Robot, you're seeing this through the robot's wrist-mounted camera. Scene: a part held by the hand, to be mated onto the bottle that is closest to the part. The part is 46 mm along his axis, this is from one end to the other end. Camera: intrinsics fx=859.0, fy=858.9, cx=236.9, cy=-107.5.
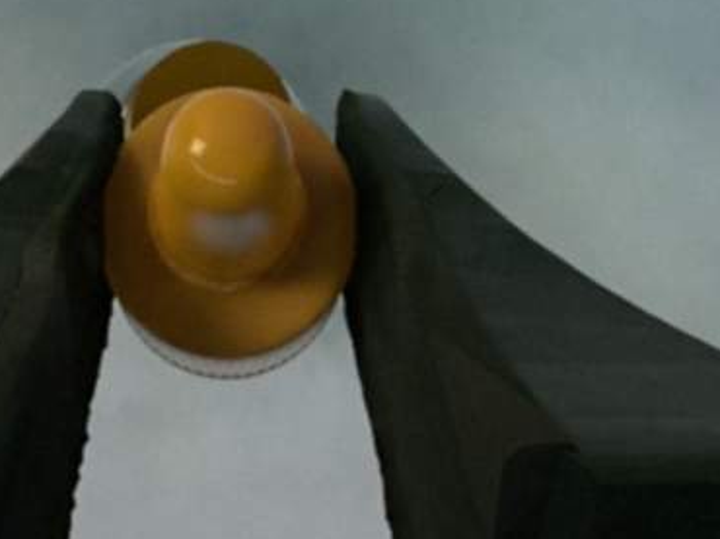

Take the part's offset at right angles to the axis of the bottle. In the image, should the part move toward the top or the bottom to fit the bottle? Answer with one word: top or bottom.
top

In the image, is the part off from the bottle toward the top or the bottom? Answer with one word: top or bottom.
bottom

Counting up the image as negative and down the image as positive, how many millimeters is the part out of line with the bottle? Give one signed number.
+18 mm

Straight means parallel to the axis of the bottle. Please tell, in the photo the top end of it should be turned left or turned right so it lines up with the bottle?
right

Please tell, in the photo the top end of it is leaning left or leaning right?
left

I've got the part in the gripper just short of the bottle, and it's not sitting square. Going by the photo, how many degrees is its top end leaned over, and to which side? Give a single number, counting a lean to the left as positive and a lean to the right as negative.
4°

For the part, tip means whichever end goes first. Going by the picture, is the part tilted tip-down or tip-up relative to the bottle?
tip-down

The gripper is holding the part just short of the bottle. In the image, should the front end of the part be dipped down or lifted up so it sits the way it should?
up

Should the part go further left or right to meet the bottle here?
left

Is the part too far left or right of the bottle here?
right
